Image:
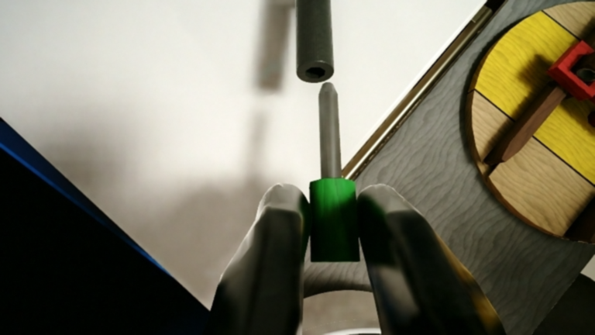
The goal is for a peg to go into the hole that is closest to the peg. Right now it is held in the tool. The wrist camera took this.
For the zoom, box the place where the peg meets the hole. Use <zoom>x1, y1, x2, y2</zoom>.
<zoom>250, 0, 420, 170</zoom>
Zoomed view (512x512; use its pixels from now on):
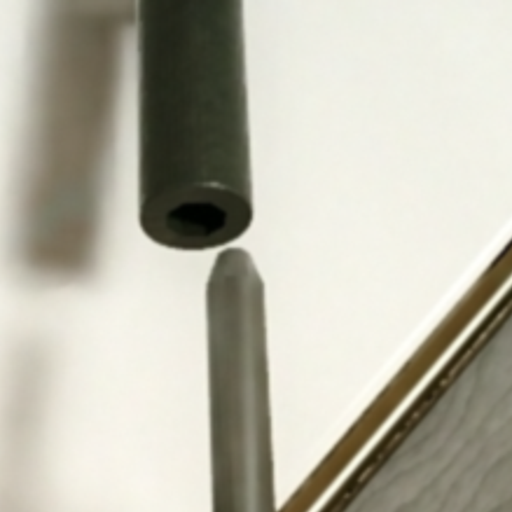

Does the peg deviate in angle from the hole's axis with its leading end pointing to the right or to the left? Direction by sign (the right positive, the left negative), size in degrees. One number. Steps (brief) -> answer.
Leading end at (232, 254)
30 mm back along its center line: (242, 482)
If it were straight, that would be at (242, 484)
The difference has a component of 0.6 px to the left
At about 8.69 px/mm, that's 0.6 / 8.69 = 0.1 mm
Its rear end leans asin(0.1 / 30) = 0° that way
Answer: 0

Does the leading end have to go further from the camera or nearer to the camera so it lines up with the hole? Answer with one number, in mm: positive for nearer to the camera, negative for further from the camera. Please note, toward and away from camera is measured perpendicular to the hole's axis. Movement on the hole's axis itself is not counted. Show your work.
Leading end at (232, 254), hole at (195, 220)
Gap along the axis ≈ 10.4 mm
Pushed straight in, it lands at (229, 182)
Its miss has a component of 35.0 px nearer to the camera
Scale that way ≈ 4.42 px/mm
Offset = 35.0 / 4.42 = 7.9 mm
Answer: -7.9

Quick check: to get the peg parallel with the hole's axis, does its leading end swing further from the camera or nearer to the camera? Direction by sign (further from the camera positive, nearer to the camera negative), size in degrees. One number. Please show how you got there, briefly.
Leading end at (232, 254)
30 mm back along its center line: (242, 482)
If it were straight, that would be at (242, 484)
The difference has a component of 1.9 px nearer to the camera
At about 2.57 px/mm, that's 1.9 / 2.57 = 0.7 mm
Its rear end leans asin(0.7 / 30) = 1° that way, so its leading end points further from the camera
Answer: -1

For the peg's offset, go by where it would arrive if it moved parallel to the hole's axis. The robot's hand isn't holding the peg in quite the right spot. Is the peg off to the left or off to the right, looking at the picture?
It's off to the right.
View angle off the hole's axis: 57°
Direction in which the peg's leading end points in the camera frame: [-0.01, -0.95, 0.30]
